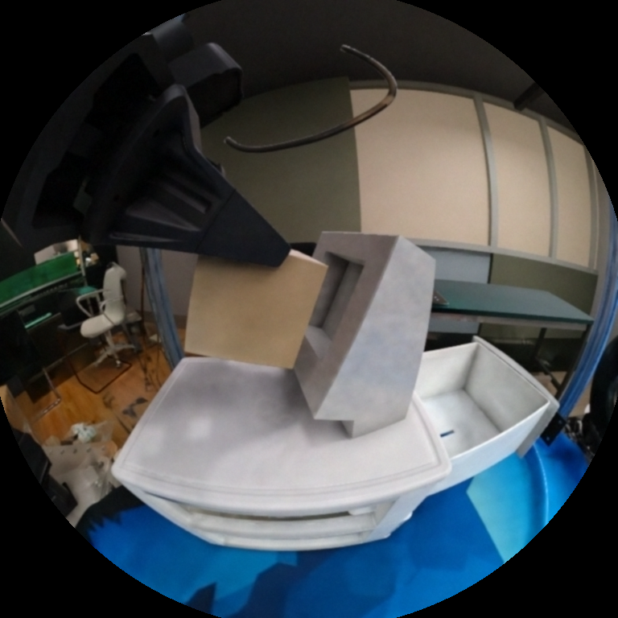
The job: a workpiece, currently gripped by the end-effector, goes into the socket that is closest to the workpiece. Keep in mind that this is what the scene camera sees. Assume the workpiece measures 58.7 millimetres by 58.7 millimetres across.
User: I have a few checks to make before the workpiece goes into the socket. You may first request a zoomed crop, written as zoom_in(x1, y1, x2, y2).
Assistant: zoom_in(180, 170, 440, 430)
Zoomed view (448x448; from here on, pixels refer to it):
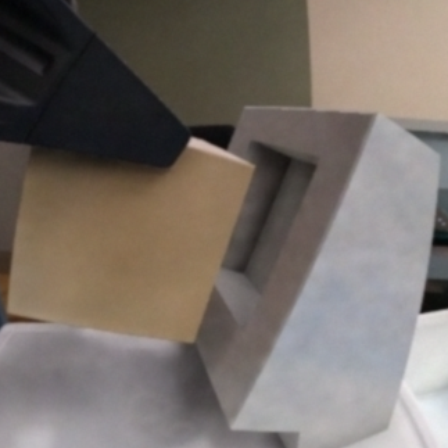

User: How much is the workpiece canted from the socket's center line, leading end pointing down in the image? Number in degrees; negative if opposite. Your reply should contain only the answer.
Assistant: -4

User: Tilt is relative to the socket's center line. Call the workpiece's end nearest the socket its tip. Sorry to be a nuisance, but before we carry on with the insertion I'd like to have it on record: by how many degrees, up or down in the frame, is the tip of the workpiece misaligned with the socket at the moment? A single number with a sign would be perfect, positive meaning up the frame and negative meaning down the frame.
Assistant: +4°

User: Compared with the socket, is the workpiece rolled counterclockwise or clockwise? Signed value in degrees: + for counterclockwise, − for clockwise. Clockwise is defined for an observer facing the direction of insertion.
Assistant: -2

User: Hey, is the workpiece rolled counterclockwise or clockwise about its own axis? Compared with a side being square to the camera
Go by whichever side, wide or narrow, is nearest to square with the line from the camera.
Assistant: Clockwise

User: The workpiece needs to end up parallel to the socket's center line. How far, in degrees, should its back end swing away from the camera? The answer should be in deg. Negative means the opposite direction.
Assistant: 1

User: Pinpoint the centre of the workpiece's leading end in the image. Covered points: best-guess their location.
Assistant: (199, 229)

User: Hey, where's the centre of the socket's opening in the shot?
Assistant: (248, 221)

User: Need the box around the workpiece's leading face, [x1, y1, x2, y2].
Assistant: [164, 141, 256, 344]

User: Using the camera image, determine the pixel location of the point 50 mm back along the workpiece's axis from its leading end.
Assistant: (60, 197)

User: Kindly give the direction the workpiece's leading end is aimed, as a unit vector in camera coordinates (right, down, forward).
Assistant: [0.91, 0.20, 0.37]

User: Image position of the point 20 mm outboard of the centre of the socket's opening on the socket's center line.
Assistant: (199, 205)

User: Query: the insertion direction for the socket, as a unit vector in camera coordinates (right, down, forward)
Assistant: [0.89, 0.27, 0.36]

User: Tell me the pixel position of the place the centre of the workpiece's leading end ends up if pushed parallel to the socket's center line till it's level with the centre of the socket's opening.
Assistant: (240, 241)

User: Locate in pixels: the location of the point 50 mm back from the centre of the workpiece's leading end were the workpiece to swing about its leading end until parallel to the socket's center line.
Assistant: (63, 187)
